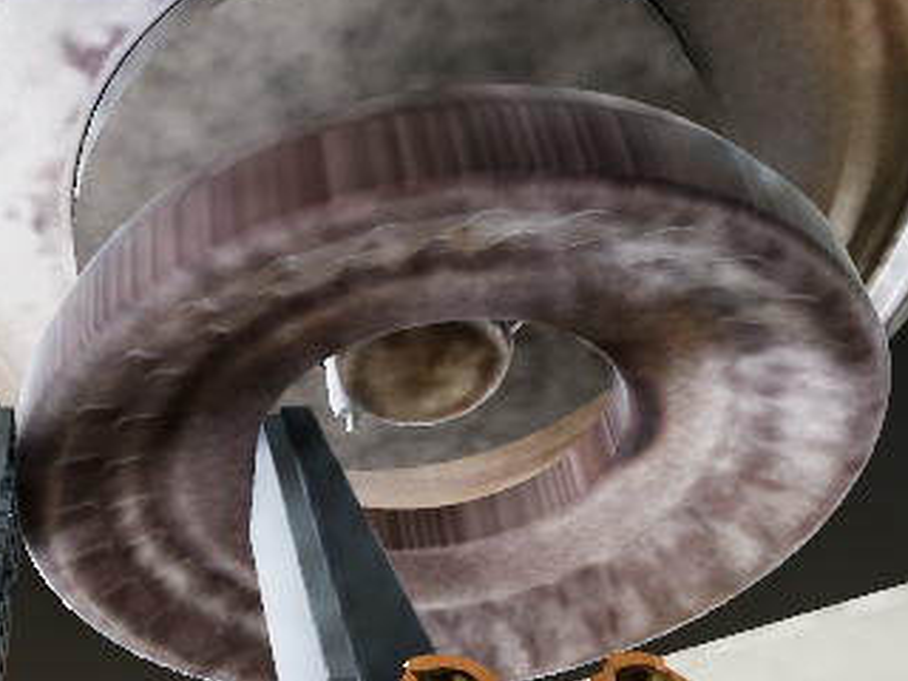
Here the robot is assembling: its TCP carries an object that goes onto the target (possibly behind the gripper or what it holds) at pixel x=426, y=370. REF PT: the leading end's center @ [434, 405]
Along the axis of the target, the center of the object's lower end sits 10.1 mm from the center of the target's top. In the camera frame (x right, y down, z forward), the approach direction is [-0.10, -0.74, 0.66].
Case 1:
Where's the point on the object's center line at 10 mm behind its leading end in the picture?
[445, 458]

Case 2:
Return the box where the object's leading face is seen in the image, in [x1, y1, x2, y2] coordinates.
[37, 82, 826, 603]

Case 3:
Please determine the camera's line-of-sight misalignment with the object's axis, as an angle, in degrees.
52 deg

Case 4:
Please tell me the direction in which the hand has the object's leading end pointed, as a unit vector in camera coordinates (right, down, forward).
[-0.11, -0.80, 0.59]

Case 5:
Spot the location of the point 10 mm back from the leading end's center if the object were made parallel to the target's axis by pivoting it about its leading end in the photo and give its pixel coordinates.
[445, 454]

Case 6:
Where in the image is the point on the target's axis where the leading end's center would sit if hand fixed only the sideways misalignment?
[436, 416]

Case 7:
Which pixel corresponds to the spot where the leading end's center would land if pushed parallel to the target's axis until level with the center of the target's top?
[425, 359]

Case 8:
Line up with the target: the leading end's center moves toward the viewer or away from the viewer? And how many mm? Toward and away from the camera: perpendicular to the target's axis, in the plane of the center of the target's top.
Away, 2 mm

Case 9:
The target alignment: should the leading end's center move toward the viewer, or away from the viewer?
Away

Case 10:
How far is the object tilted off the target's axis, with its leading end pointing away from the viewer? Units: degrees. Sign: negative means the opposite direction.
-5
